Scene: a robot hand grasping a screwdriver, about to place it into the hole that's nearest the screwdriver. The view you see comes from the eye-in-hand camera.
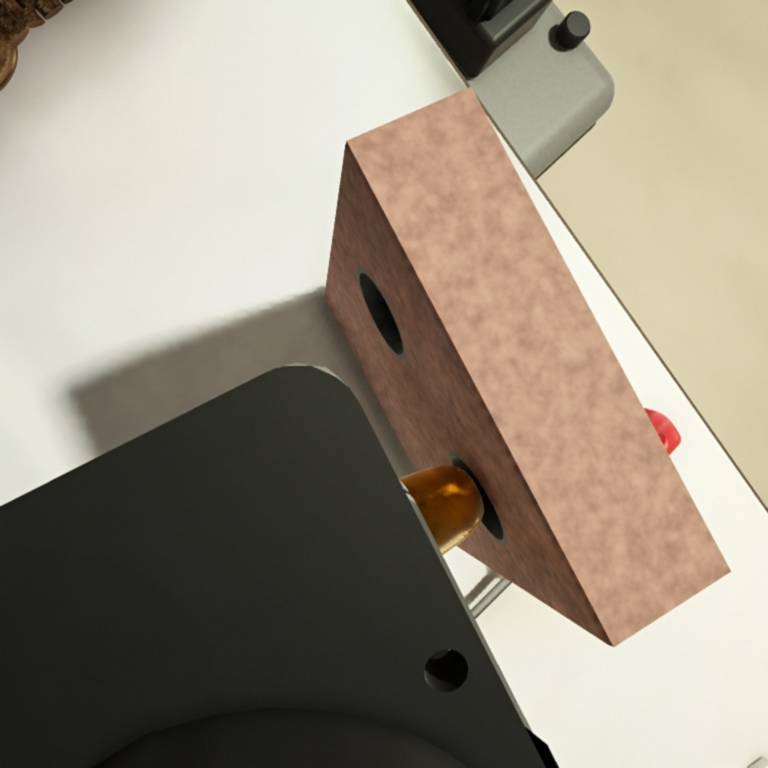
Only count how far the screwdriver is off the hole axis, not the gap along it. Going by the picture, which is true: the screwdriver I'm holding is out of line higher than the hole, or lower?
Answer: higher

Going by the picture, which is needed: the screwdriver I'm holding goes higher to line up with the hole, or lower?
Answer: lower

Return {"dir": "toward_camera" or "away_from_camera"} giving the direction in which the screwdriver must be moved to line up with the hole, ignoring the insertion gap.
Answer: {"dir": "away_from_camera"}
